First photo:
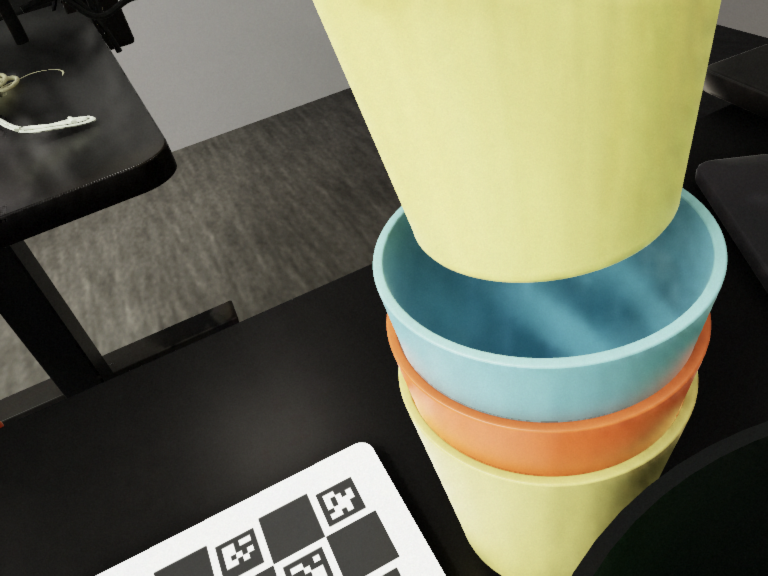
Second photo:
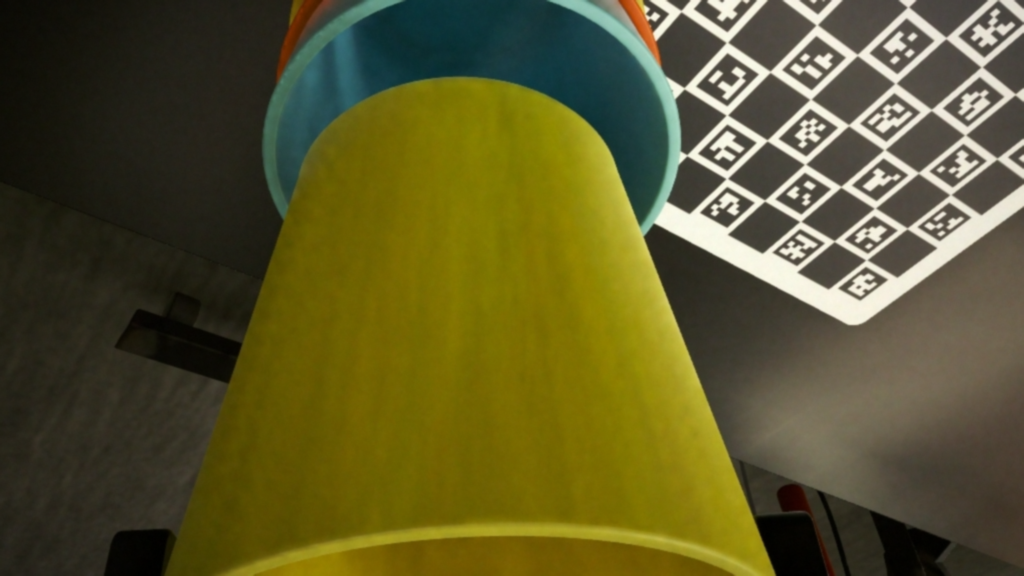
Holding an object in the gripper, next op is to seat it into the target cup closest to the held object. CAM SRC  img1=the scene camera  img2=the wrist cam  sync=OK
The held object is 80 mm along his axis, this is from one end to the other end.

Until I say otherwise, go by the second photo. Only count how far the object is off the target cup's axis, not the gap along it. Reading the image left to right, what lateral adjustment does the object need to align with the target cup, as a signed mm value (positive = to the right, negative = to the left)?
+3.1 mm
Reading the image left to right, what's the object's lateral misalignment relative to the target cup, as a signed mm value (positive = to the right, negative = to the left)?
-3.1 mm
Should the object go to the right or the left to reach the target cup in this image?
The right
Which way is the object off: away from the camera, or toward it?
away
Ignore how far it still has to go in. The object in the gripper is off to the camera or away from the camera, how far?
Away from the camera, 0.7 mm.
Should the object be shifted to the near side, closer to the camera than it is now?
Yes
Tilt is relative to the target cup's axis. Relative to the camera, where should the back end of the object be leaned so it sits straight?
Toward the camera
